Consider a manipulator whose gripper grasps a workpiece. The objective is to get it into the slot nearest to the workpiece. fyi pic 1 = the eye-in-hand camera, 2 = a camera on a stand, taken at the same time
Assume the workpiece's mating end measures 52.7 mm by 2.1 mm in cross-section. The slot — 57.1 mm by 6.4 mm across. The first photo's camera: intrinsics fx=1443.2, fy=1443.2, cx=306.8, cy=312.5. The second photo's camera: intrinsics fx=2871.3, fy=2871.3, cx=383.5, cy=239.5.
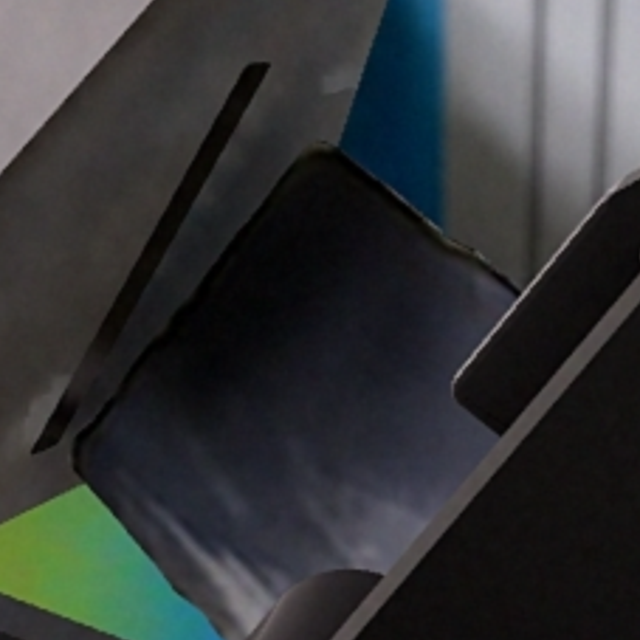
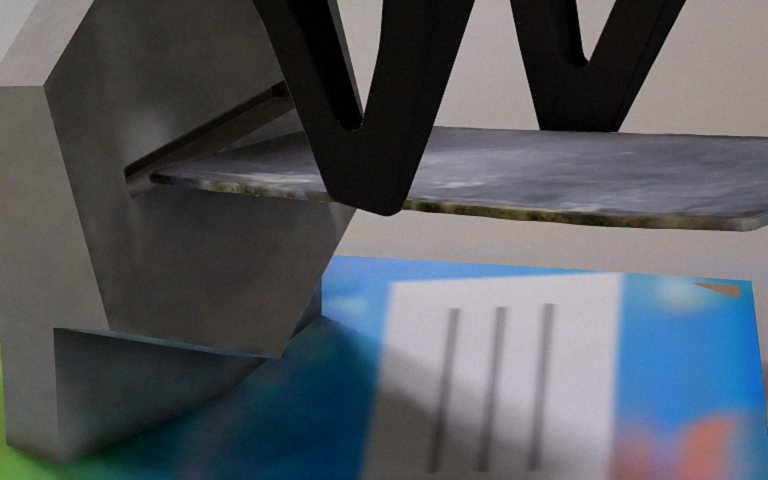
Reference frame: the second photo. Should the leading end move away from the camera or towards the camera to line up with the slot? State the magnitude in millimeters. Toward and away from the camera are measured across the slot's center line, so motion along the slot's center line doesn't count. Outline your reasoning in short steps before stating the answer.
The second photo: leading end at [239, 151], slot at [223, 130]
The first photo: leading end at [180, 298], slot at [144, 269]
Let g be the gap along the axis, d the offset away from the second photo's camera, and s the offset downward in the second photo
s ≈ 4.1 mm
In the second photo it looks 3.0 mm out along the axis: 0.74 g + 0.67 d = 3.0
In the first photo it looks 0.1 mm across the axis (down is positive): -1.0 d - 0.09 s = 0.1
Solving: g = 4.5 mm, d = -0.5 mm
Answer: 0.5 mm away

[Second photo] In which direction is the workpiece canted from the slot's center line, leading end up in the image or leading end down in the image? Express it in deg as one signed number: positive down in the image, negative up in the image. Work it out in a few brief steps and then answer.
Leading end at [239, 151]
50 mm back along its center line: [433, 162]
If it were straight, that would be at [444, 151]
The difference has a component of 11.0 px down in the image
At about 5.54 px/mm, that's 11.0 / 5.54 = 2.0 mm
Its tail end leans asin(2.0 / 50) = 2° that way, so its leading end points up in the image
Answer: -2

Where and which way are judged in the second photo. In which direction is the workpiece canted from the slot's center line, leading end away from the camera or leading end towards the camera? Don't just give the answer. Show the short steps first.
Leading end at [239, 151]
50 mm back along its center line: [433, 162]
If it were straight, that would be at [444, 151]
The difference has a component of 10.7 px towards the camera
At about 3.42 px/mm, that's 10.7 / 3.42 = 3.1 mm
Its tail end leans asin(3.1 / 50) = 4° that way, so its leading end points away from the camera
Answer: Away

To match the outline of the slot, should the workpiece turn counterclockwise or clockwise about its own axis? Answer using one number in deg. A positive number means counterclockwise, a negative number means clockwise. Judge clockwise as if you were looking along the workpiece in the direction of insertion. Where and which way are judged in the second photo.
9

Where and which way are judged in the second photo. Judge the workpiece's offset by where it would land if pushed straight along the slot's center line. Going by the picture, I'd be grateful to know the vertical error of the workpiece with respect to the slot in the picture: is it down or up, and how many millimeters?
Down, 4.1 mm

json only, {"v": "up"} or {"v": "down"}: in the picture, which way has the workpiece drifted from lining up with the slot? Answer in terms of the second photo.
{"v": "down"}
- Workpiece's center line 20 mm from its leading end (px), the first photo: [303, 409]
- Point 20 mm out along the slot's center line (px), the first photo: [273, 371]
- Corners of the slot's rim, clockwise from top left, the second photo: [122, 167], [309, 65], [317, 96], [131, 200]
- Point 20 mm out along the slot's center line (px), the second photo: [301, 129]
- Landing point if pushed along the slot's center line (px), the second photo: [222, 151]
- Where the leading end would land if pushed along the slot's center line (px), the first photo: [153, 276]

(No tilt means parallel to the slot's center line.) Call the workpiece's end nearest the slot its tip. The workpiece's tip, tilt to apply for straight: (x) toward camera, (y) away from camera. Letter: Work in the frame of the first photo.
y
